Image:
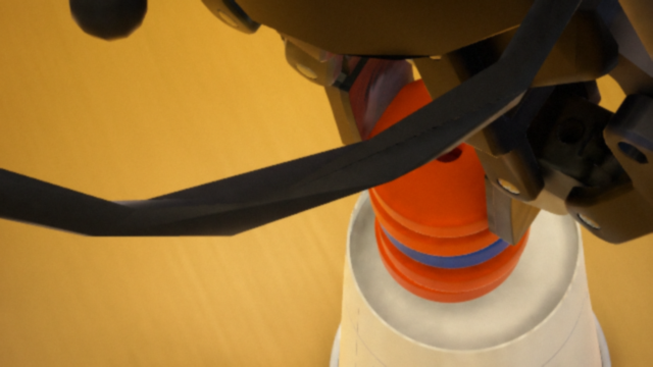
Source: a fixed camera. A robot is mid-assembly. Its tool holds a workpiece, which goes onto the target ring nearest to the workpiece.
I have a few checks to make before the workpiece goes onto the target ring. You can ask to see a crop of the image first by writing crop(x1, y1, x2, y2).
crop(330, 20, 610, 300)
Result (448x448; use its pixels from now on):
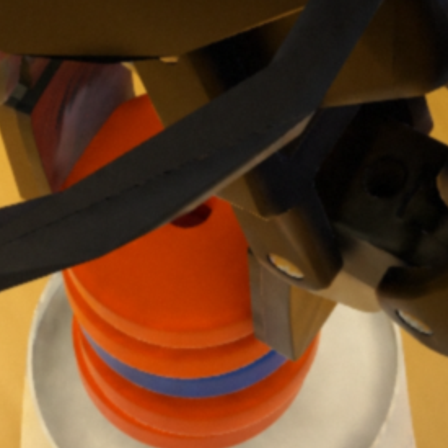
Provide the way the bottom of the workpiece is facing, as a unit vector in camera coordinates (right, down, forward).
[0.13, 0.36, 0.92]
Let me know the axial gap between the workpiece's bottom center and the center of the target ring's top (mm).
2.8
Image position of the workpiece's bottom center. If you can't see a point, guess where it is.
[190, 228]
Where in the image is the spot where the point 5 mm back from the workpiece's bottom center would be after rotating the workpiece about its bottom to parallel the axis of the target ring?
[190, 213]
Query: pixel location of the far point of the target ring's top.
[179, 123]
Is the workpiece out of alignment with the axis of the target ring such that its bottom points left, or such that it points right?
Right
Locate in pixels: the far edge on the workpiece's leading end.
[183, 110]
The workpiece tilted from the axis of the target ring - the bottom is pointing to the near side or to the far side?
Far side
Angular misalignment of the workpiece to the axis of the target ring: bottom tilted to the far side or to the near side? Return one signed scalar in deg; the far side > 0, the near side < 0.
4
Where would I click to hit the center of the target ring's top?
[186, 236]
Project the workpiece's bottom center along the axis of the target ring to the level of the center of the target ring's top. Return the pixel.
[191, 237]
